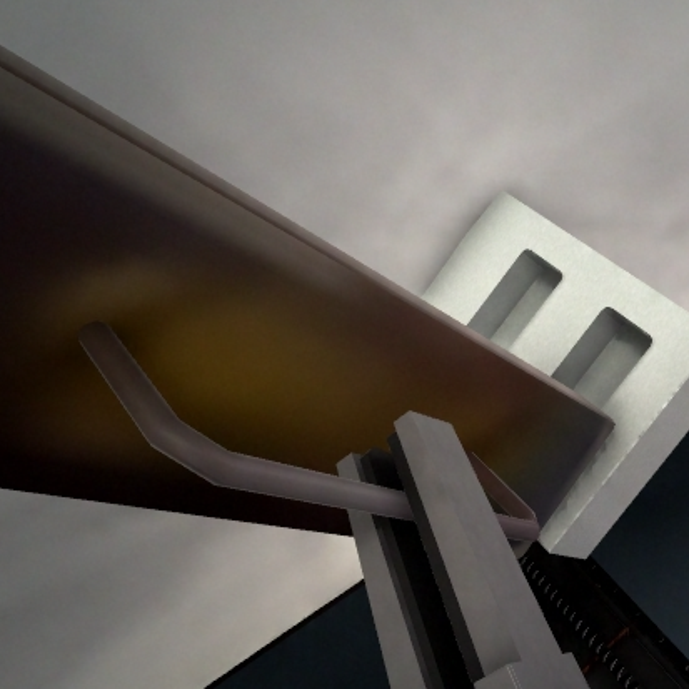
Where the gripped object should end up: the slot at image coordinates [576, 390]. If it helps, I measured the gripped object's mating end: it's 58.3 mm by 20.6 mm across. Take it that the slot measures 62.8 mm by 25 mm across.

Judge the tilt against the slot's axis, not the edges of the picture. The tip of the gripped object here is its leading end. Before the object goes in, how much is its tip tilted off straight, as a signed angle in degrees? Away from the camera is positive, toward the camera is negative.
+1.7°

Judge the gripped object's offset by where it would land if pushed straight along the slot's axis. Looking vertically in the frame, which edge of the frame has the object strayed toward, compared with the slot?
The bottom edge

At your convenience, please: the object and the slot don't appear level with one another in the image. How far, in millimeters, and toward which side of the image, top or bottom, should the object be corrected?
Toward the top, 31.6 mm

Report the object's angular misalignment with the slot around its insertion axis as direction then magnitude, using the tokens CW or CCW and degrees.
CCW 3.3

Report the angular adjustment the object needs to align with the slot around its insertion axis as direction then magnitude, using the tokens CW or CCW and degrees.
CW 3.3

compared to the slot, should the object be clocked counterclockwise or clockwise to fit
clockwise
